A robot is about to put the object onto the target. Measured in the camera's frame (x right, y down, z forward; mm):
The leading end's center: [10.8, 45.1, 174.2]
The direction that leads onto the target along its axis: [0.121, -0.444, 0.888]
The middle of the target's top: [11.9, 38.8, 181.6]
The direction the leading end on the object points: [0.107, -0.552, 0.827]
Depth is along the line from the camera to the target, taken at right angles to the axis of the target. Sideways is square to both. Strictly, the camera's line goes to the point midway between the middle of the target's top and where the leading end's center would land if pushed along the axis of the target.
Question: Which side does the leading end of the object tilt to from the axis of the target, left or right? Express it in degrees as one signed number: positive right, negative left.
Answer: -1
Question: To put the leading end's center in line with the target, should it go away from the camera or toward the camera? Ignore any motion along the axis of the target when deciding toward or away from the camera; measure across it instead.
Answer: Toward
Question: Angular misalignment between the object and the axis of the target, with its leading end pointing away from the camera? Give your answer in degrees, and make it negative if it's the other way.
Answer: -7
